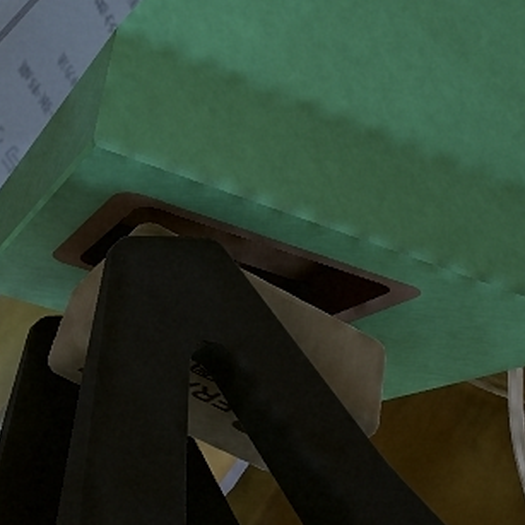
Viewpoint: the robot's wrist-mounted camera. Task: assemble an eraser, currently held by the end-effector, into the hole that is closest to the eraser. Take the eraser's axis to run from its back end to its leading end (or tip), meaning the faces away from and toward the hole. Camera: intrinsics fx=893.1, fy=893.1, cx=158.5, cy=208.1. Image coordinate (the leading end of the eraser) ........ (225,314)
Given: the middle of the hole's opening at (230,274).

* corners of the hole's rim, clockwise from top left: (74,260), (141,203), (397,289), (298,329)
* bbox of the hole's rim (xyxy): [74, 203, 397, 329]
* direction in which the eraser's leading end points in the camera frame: [0.24, -0.77, 0.59]
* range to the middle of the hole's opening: 13.1 cm
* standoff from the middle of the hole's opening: 7 mm
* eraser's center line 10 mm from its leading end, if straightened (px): (216,384)
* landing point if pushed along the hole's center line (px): (232,266)
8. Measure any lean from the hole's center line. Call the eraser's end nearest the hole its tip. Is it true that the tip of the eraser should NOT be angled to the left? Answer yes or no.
no
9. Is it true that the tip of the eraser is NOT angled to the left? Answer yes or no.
yes
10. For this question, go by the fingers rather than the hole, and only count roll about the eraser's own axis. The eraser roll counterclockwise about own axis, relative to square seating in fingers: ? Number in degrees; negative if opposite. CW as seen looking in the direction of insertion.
0
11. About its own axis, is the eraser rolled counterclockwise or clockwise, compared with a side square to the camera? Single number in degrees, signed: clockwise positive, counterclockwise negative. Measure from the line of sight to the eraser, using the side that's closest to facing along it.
25
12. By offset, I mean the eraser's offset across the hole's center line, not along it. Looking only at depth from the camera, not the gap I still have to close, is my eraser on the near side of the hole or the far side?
It's on the near side.
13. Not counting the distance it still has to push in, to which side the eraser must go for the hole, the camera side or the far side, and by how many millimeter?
To the far side, 3 mm.
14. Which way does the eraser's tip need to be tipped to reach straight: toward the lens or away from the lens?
Toward the lens, by 12°.
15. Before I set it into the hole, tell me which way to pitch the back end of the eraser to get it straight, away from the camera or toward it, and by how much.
Away from the camera by 12°
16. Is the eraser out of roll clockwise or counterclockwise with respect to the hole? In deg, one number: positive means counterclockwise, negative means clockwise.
-1
